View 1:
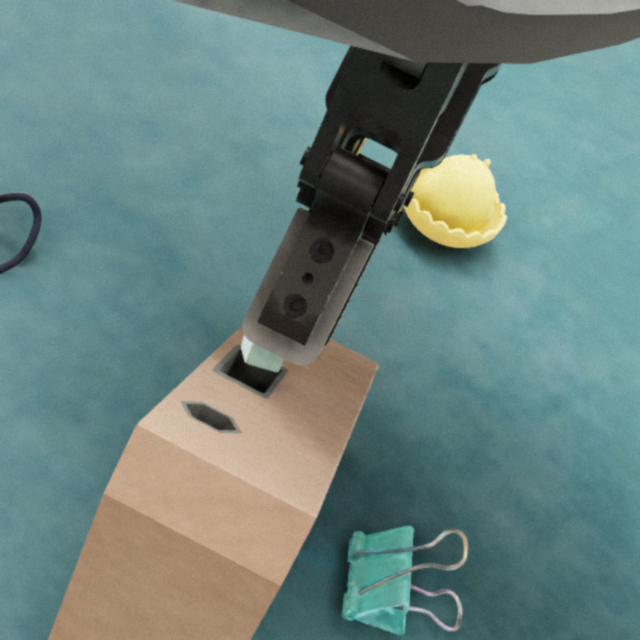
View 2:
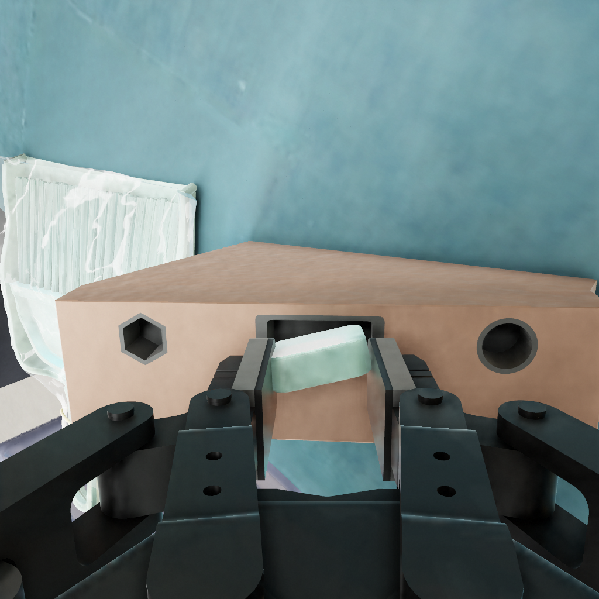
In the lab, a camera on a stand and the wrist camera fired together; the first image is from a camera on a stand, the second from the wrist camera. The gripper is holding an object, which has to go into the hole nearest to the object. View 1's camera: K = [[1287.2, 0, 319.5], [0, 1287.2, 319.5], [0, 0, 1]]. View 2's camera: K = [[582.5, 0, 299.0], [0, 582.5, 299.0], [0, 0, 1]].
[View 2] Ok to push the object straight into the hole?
No. Tilt the object's rear end 10° away from the camera, pivoting on its leading end. Roll it 13° clockwise, as seen from its rear end. Then slide it straight in.
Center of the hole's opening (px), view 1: (251, 370)
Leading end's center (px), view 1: (259, 359)
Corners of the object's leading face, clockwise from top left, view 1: (240, 345), (272, 354), (279, 373), (245, 364)
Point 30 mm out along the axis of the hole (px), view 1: (298, 276)
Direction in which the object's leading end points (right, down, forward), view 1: [-0.30, 0.95, 0.14]
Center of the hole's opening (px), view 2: (319, 342)
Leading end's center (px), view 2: (318, 349)
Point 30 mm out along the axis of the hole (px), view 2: (311, 384)
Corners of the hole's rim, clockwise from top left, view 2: (266, 319), (372, 321), (371, 365), (268, 363)
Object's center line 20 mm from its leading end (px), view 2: (317, 364)
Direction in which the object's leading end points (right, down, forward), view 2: [0.03, -0.11, 0.99]
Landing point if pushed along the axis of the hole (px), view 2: (319, 344)
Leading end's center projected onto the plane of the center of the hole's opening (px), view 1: (253, 371)
